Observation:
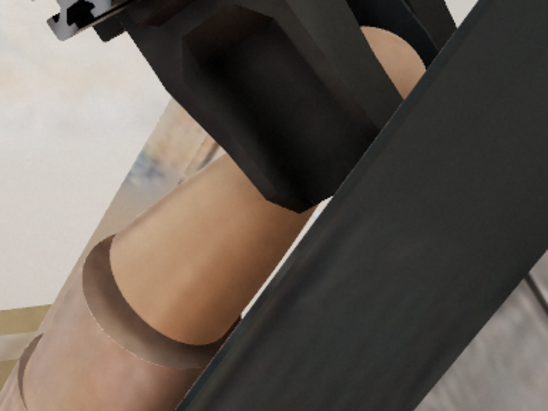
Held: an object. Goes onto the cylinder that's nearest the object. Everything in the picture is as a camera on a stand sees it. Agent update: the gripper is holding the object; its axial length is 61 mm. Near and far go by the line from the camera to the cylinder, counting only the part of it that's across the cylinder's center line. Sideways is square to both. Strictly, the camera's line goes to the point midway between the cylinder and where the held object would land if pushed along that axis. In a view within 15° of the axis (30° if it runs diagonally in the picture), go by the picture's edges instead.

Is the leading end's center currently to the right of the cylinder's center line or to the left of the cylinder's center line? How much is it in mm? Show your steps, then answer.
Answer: Leading end at (170,283), cylinder at (162,297)
Gap along the axis ≈ 3.4 mm
Pushed straight on, it lands at (162,296)
Its miss has a component of 0.8 px to the left
Scale that way ≈ 6.04 px/mm
Offset = 0.8 / 6.04 = 0.1 mm
=> left, 0.1 mm

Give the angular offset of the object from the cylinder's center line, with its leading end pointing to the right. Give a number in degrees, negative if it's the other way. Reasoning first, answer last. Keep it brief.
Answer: Leading end at (170,283)
50 mm back along its center line: (359,96)
If it were straight, that would be at (296,79)
The difference has a component of 63.4 px to the right
At about 6.71 px/mm, that's 63.4 / 6.71 = 9.4 mm
Its upper end leans asin(9.4 / 50) = 11° that way, so its leading end points to the left
=> -11

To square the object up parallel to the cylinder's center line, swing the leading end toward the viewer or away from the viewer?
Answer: away
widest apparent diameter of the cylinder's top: 172 px
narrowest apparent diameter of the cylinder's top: 123 px
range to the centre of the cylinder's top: 31.8 cm
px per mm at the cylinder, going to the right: 6.0
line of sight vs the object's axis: 53°
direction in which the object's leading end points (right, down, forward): [-0.58, 0.61, 0.54]
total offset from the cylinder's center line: 0.2 mm
